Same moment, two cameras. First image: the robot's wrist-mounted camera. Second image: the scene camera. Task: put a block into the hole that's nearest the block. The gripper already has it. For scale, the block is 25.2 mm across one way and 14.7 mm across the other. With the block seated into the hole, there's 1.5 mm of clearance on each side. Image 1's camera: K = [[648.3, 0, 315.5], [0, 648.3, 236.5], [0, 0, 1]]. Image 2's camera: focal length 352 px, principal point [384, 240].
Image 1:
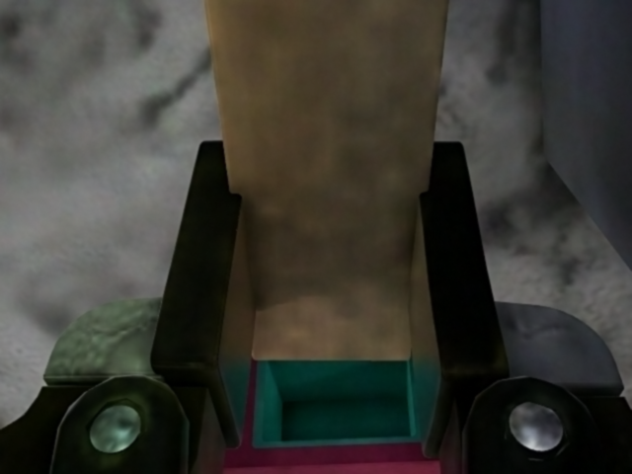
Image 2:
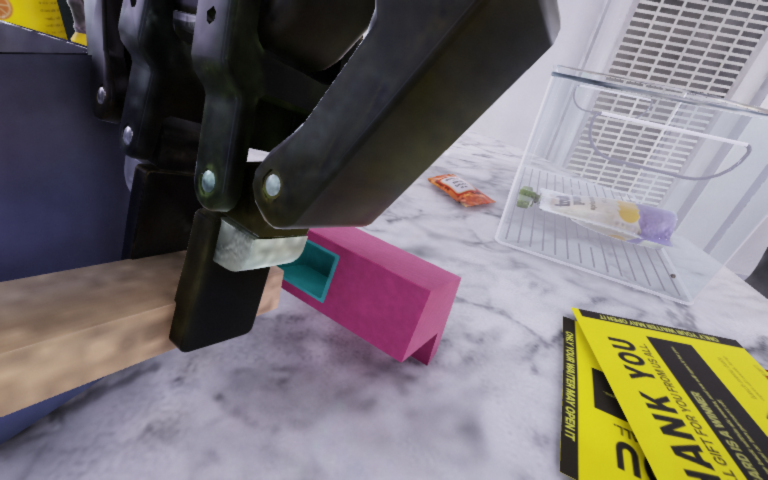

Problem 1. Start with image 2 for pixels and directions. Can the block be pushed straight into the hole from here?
Not yet. Swing the block's back end 7.6 degrees toward the top of the picture and 9.8 degrees nearer to the camera, pivoting on its leading end. Shift the block 1.8 mm toward the top of the picture and 1.8 mm nearer to the camera. Then guide it straight in.
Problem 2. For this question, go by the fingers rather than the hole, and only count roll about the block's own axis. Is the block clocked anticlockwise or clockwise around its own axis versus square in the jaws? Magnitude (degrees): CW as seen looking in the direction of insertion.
Anticlockwise, 0.2 degrees
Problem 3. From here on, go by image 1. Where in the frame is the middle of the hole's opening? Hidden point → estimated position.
[337, 393]
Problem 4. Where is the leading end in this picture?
[331, 327]
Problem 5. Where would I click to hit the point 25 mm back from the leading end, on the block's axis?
[329, 210]
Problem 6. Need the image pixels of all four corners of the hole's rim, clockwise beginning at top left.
[266, 355], [407, 348], [416, 436], [261, 441]
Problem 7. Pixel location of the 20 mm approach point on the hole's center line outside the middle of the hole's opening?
[327, 342]
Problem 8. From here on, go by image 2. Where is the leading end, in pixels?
[257, 272]
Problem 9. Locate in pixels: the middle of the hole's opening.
[300, 262]
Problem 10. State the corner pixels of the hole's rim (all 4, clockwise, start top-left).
[281, 228], [335, 257], [320, 298], [269, 267]
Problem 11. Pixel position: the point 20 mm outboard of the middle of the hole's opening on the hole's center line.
[262, 266]
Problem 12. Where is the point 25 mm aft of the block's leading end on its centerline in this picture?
[183, 293]
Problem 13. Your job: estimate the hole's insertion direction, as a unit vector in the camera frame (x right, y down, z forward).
[0.44, -0.01, 0.90]
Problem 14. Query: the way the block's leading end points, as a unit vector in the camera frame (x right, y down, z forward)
[0.56, -0.16, 0.81]
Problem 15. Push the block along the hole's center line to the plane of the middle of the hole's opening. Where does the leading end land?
[297, 267]
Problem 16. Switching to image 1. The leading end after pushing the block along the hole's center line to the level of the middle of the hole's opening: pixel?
[340, 381]
